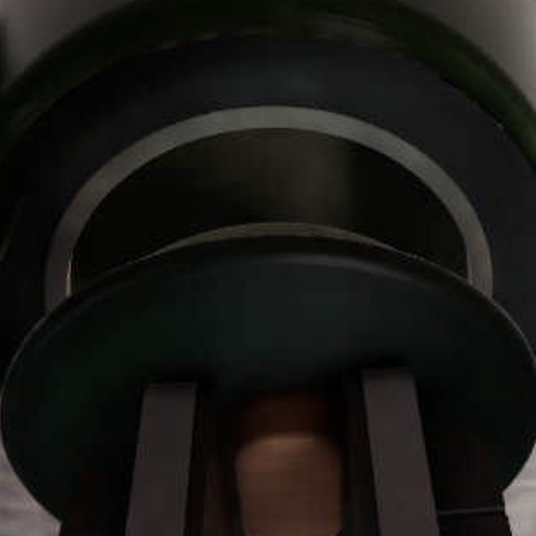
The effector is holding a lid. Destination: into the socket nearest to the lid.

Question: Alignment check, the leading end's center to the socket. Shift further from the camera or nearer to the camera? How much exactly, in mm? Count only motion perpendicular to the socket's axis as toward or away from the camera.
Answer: 0.2 mm further

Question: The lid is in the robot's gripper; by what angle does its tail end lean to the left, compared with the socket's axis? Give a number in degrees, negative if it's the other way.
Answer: 1

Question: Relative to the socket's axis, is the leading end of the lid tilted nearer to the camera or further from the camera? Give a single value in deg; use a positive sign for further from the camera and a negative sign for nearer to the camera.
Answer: -8

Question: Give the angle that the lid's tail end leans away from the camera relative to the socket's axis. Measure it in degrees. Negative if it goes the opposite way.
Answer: 8

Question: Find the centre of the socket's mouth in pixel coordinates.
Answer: (273, 309)

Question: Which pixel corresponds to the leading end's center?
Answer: (276, 360)

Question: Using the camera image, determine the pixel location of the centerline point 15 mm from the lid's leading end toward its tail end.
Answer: (279, 460)

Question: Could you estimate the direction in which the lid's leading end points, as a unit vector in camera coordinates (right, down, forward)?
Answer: [-0.08, -0.69, 0.72]

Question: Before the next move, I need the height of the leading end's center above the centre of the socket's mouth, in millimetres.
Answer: 10.5

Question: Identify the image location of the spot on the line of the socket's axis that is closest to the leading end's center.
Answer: (275, 361)

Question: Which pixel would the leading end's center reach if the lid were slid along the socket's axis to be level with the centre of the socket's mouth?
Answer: (275, 308)
